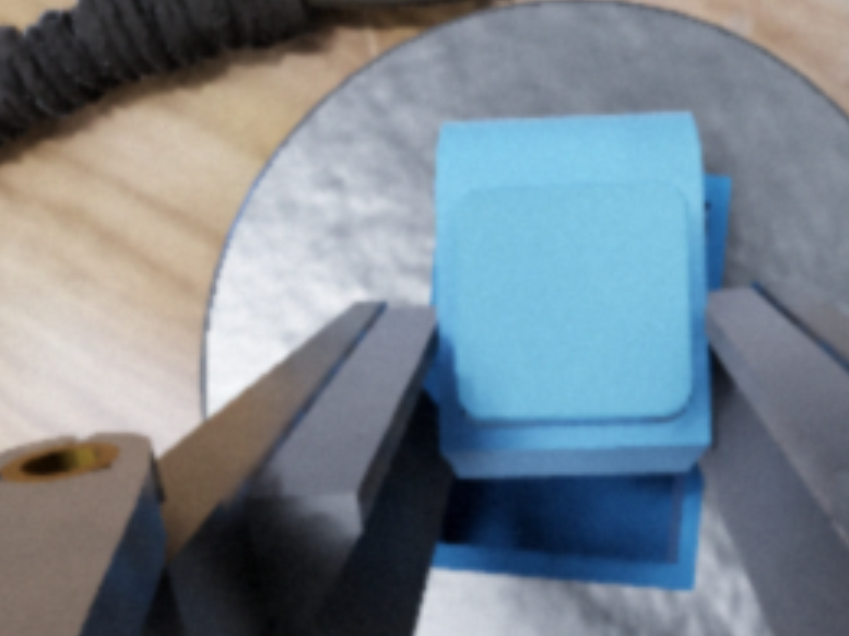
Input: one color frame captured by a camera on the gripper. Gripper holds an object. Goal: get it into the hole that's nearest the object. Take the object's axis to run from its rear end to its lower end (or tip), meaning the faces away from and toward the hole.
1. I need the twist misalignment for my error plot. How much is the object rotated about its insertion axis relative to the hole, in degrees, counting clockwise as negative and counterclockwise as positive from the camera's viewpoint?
6°
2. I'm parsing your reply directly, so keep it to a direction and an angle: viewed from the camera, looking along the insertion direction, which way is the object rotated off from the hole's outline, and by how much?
counterclockwise 6°
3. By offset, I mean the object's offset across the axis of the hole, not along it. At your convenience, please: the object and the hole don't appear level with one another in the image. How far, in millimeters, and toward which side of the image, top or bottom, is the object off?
Toward the top, 8 mm
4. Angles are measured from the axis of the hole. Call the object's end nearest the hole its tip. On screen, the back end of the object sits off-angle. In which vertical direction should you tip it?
Down
